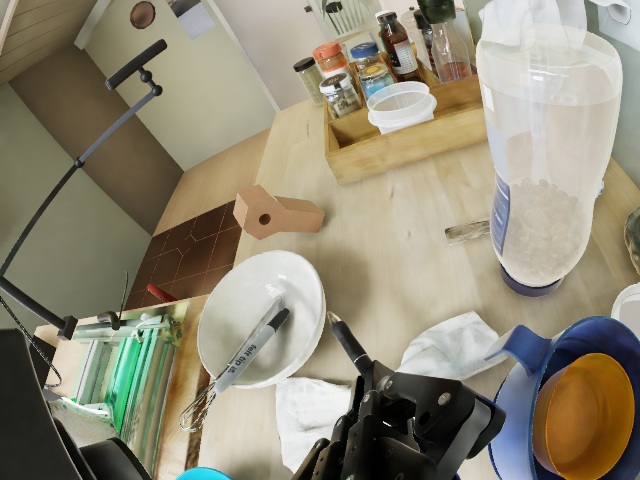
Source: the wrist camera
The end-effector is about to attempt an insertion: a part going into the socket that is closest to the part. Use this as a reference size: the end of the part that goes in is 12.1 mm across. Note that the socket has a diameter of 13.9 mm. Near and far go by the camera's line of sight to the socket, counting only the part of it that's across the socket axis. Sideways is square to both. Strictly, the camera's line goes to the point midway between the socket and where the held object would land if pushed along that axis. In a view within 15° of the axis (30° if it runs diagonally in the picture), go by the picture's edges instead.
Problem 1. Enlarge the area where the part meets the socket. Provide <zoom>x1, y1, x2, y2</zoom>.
<zoom>190, 180, 380, 370</zoom>
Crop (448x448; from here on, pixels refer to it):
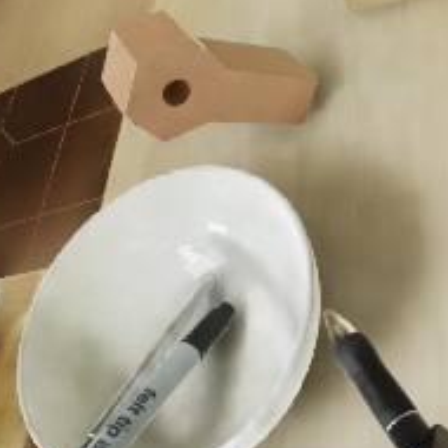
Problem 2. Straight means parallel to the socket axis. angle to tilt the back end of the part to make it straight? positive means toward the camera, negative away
+3°
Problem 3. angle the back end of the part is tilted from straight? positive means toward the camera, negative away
-3°
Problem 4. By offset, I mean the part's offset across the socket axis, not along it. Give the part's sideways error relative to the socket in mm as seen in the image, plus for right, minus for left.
-6.9 mm
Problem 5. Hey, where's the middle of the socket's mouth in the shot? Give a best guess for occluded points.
(176, 92)
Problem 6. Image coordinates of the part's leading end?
(327, 311)
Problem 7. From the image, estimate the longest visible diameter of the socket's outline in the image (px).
30
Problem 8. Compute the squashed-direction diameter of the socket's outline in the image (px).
25
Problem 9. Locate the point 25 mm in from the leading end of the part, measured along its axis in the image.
(366, 369)
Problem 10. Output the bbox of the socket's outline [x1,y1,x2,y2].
[162, 79, 190, 106]
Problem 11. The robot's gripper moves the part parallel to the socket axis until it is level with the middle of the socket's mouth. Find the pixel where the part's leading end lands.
(167, 104)
